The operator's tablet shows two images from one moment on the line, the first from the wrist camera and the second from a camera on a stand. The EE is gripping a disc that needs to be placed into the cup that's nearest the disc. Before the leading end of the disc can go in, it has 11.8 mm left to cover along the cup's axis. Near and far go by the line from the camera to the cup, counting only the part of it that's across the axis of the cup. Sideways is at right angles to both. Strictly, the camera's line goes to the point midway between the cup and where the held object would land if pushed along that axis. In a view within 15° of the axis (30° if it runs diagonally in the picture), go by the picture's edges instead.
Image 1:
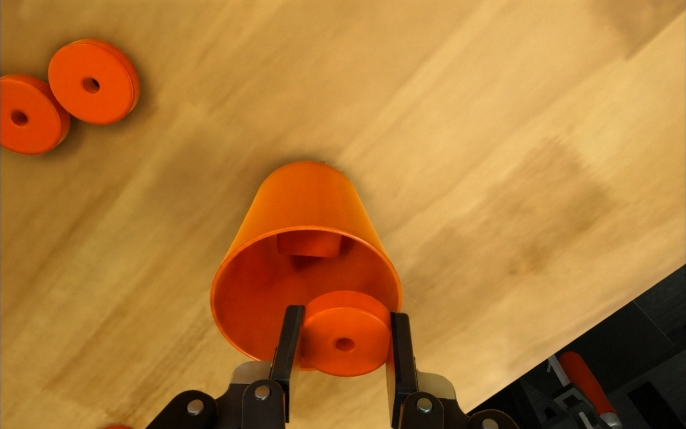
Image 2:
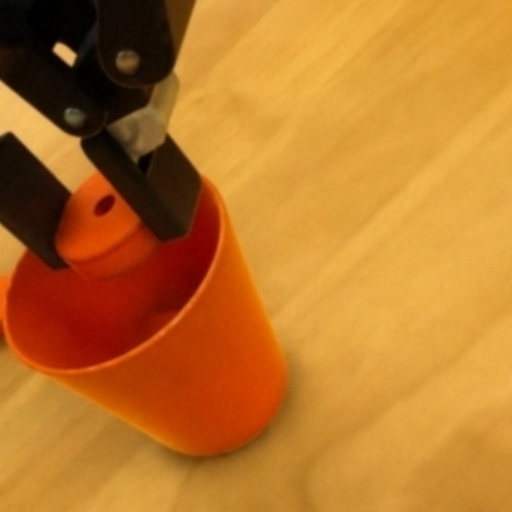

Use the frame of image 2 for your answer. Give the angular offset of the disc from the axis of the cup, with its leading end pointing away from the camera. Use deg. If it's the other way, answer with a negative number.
-3.3

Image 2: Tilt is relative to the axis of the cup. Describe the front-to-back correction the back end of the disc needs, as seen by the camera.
Leaning toward the camera

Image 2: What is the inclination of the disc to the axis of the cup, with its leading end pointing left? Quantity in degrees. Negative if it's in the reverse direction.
-4.5

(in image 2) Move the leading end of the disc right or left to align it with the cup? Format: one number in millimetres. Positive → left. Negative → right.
11.4

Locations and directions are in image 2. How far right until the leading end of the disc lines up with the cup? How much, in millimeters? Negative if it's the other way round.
-11.4

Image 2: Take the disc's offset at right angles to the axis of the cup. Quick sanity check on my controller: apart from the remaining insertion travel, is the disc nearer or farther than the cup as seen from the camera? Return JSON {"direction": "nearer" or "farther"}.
{"direction": "nearer"}

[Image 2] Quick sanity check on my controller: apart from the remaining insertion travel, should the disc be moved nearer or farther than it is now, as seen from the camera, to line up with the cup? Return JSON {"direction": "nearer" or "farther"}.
{"direction": "farther"}
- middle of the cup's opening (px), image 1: (307, 306)
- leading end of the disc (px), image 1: (346, 325)
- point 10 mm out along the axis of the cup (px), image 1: (307, 324)
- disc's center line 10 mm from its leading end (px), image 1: (345, 345)
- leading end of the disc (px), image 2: (126, 227)
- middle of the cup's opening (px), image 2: (103, 262)
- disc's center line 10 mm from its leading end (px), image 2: (105, 205)
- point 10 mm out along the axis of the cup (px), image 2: (86, 242)
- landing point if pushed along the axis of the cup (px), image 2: (146, 253)
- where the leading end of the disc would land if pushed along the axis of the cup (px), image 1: (344, 304)
